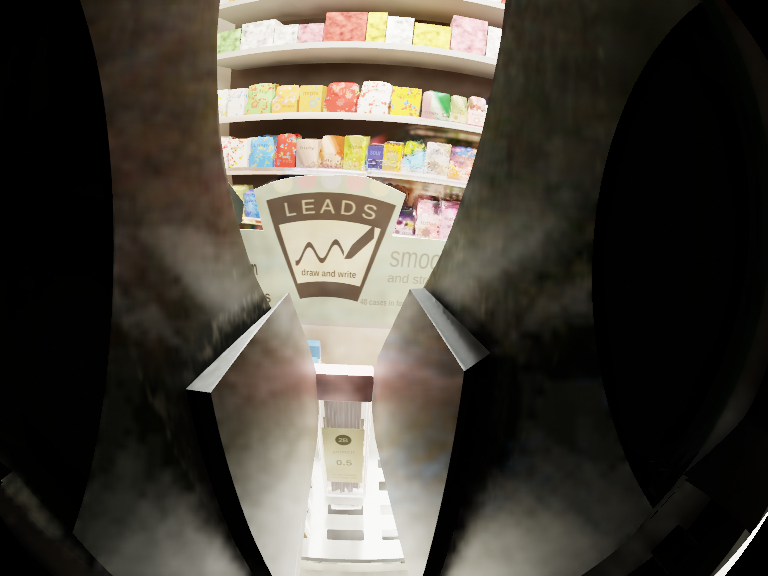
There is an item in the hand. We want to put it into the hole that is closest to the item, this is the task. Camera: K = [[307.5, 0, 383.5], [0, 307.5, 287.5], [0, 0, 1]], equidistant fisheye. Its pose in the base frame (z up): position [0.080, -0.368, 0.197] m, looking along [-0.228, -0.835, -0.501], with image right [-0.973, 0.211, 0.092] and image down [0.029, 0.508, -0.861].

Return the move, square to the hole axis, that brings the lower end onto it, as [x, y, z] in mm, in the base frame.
[0.4, 1.7, 0.0]
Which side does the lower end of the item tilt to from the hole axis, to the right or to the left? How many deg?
0.6° right
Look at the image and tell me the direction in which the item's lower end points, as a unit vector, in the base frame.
[0.01, 0.13, -0.99]
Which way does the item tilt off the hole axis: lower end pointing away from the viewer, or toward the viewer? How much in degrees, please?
7.2° toward
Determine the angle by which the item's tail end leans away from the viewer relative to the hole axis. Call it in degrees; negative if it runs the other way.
+7.2
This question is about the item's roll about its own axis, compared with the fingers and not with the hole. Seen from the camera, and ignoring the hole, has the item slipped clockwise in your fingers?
Yes
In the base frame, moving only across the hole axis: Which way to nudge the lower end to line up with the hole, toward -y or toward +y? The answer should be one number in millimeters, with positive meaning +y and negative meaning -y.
+1.7
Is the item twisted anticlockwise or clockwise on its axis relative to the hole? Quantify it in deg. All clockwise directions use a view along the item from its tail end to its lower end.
0.8° clockwise
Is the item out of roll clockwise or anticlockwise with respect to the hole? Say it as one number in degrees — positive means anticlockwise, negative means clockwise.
-0.8
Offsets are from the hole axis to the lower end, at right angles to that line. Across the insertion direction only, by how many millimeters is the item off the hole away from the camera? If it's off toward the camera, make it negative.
+1.7 mm
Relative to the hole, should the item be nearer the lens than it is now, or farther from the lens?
Nearer
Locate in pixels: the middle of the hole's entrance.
[345, 509]
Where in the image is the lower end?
[345, 492]
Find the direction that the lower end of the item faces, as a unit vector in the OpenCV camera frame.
[-0.07, 0.92, 0.39]
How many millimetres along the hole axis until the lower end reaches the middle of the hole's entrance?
20.4 mm
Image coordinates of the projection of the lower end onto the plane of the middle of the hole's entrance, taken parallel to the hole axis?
[345, 506]
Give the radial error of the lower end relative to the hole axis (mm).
1.7
